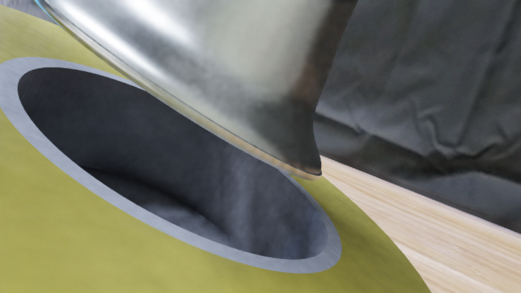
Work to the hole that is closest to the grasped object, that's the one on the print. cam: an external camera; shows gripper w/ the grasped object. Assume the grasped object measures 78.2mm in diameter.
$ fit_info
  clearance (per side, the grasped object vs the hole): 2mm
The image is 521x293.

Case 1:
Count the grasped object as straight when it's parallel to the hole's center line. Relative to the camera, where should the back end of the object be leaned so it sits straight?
Toward the camera

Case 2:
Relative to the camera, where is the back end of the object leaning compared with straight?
Away from the camera

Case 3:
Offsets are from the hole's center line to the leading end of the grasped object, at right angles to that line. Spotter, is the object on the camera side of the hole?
No

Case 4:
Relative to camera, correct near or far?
Near

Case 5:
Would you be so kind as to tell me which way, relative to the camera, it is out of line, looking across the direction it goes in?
Away from the camera

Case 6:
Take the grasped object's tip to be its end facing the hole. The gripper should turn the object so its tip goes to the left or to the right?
So the tip goes to the right.

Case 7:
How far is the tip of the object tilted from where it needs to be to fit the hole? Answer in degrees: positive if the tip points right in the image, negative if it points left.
-3°

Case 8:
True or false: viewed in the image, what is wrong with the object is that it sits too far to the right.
False
